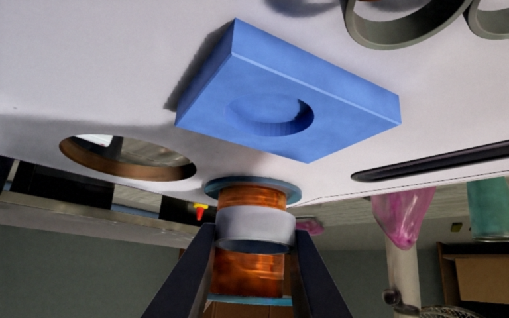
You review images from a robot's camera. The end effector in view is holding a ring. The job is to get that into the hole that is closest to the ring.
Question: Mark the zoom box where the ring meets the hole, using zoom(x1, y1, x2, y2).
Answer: zoom(160, 20, 420, 280)
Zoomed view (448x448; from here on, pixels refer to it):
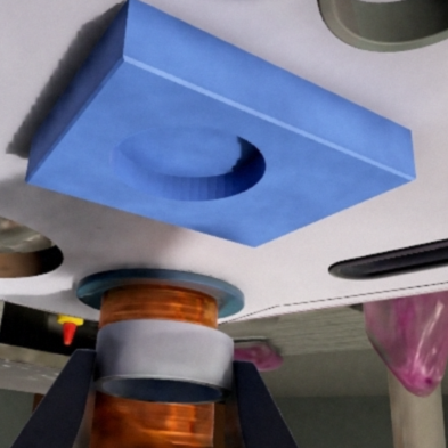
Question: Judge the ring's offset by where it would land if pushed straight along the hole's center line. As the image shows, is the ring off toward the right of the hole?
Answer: No
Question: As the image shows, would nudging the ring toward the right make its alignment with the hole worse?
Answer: No
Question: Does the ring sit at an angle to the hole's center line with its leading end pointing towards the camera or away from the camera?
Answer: away
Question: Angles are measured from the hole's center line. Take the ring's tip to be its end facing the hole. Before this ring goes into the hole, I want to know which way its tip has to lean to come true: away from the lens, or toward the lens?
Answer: Toward the lens
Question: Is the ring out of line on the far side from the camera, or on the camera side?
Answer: On the far side from the camera, 11.8 mm.
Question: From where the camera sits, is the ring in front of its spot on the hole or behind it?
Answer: behind
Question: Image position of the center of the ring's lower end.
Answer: (165, 339)
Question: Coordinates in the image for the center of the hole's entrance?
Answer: (187, 167)
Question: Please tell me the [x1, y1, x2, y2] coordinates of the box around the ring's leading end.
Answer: [97, 318, 233, 356]
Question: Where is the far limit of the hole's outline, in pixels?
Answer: (184, 200)
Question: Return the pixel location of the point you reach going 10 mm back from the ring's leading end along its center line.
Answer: (161, 390)
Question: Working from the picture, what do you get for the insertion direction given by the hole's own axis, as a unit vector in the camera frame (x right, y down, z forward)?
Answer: [0.07, -0.93, 0.36]
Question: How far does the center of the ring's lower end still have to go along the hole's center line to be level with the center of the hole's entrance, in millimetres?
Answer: 32.7 mm
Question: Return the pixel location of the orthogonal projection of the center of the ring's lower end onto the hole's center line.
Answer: (177, 328)
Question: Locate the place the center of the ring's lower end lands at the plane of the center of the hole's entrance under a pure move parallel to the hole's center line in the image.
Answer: (175, 192)
